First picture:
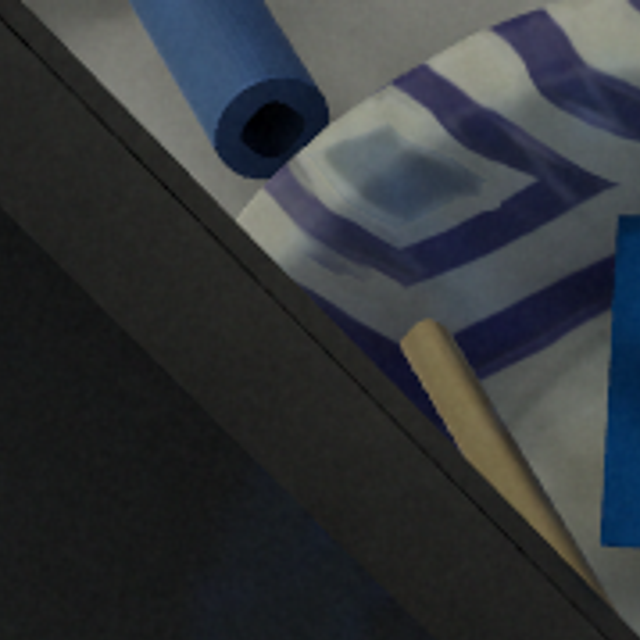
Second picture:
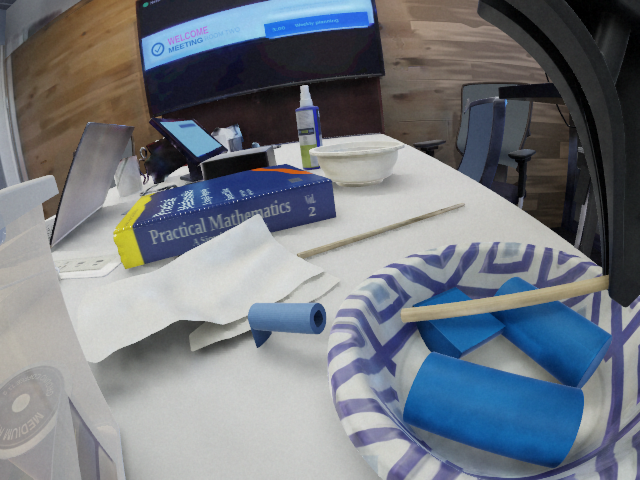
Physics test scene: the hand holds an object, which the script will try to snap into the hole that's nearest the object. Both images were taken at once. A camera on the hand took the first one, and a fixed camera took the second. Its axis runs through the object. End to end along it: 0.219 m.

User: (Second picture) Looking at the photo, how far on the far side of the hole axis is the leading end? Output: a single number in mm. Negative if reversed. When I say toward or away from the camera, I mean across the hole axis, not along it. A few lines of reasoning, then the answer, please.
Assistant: The second picture: leading end at (402, 315), hole at (318, 318)
The first picture: leading end at (424, 338), hole at (273, 130)
Let g be the gap along the axis, d the offset away from the second picture's camera, and s the offset downward in the second picture
s ≈ -1.2 mm
In the second picture it looks 34.7 mm out along the axis: 0.85 g + 0.53 d = 34.7
In the first picture it looks 2.5 mm across the axis (right is positive): 0.97 d - 0.26 s = 2.5
Solving: g = 39.4 mm, d = 2.3 mm
Answer: 2.3

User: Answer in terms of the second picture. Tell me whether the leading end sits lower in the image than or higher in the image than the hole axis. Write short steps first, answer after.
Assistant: Leading end at (402, 315), hole at (318, 318)
Gap along the axis ≈ 39.6 mm
Pushed straight in, it lands at (321, 316)
Its miss has a component of 2.5 px up in the image
Scale that way ≈ 2.11 px/mm
Offset = 2.5 / 2.11 = 1.2 mm
Answer: Higher

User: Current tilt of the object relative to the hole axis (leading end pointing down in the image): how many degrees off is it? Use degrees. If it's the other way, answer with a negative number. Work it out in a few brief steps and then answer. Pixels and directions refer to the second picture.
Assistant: Leading end at (402, 315)
50 mm back along its center line: (523, 299)
If it were straight, that would be at (524, 308)
The difference has a component of 8.6 px up in the image
At about 2.65 px/mm, that's 8.6 / 2.65 = 3.2 mm
Its tail end leans asin(3.2 / 50) = 4° that way, so its leading end points down in the image
Answer: 4

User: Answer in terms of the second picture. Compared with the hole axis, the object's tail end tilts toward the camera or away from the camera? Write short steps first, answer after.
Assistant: If it were straight, the object would be seen about 73° from end-on
It's seen about 72° from end-on
Its tail end leans 73 - 72 = 1° toward the camera, so its leading end points away from the camera
Answer: Toward

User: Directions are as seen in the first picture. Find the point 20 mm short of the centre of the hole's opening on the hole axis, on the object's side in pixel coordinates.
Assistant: (338, 237)

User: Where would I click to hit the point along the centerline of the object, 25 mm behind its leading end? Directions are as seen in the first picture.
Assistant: (514, 489)

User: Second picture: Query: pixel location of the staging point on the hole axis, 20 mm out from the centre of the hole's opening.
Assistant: (357, 319)

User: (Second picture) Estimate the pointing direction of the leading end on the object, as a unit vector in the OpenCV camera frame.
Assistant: [-0.83, 0.19, 0.52]

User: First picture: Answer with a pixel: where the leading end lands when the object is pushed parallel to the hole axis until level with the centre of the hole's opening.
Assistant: (288, 116)
